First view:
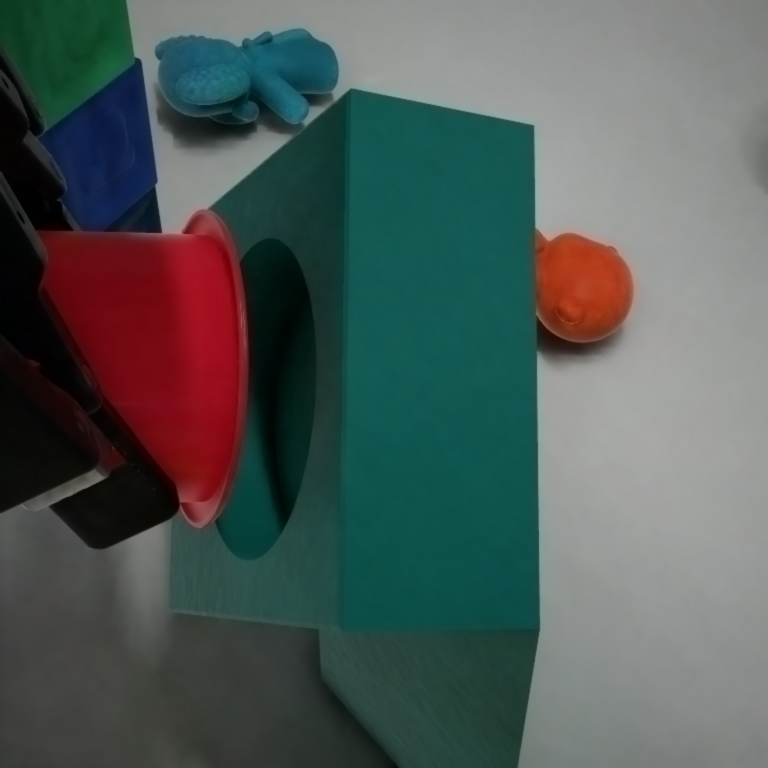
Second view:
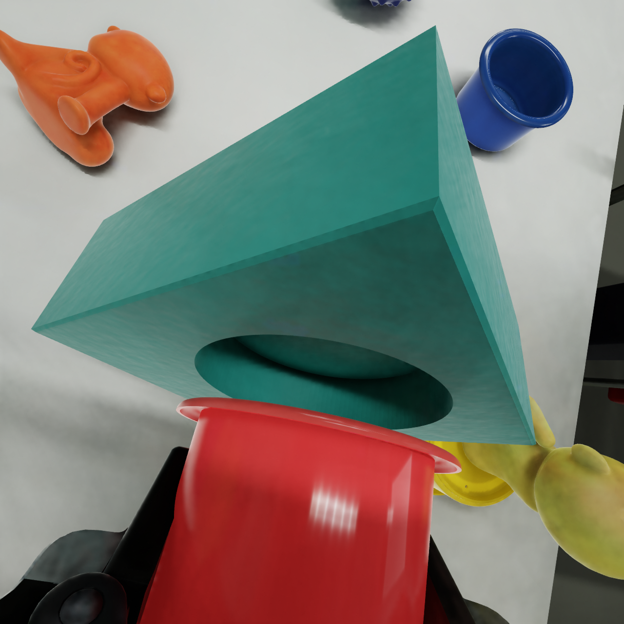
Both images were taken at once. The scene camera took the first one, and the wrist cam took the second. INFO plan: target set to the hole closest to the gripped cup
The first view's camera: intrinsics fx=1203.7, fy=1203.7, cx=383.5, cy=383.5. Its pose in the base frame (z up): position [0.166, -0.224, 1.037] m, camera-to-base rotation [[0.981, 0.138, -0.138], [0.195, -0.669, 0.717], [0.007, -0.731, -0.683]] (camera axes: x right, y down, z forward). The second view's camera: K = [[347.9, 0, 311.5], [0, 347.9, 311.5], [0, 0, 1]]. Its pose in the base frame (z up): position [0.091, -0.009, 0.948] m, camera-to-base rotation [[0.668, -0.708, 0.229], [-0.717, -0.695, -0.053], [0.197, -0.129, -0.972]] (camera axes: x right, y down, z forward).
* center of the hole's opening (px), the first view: (253, 398)
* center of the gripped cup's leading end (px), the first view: (208, 368)
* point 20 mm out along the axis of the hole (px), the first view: (168, 392)
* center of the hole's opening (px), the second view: (318, 394)
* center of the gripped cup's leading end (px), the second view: (315, 433)
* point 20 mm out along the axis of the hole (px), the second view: (306, 466)
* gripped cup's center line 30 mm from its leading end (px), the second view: (289, 570)
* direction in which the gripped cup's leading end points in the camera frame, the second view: [0.20, -0.88, 0.43]
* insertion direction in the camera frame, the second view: [0.17, -0.85, 0.51]
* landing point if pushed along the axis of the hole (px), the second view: (323, 387)
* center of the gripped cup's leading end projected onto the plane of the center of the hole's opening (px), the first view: (260, 373)
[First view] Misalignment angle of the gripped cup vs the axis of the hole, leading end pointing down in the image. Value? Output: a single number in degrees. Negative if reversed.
-4
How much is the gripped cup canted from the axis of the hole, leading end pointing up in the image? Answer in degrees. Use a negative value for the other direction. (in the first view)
+4
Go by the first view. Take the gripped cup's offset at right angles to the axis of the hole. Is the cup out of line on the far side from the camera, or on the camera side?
On the camera side, 3.8 mm.
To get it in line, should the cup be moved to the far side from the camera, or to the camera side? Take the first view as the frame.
To the far side from the camera, 3.8 mm.
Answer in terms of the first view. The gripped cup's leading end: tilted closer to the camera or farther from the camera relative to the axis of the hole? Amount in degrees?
closer, 3 degrees
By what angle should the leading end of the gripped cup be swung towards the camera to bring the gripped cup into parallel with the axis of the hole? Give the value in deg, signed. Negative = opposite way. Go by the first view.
-3
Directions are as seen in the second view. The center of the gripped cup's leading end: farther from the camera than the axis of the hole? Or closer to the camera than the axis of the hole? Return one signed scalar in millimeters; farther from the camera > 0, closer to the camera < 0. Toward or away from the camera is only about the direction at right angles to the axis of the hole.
-7.0
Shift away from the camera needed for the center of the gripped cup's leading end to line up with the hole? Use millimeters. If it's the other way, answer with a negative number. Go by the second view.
+7.0
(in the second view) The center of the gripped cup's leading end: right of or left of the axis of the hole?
right
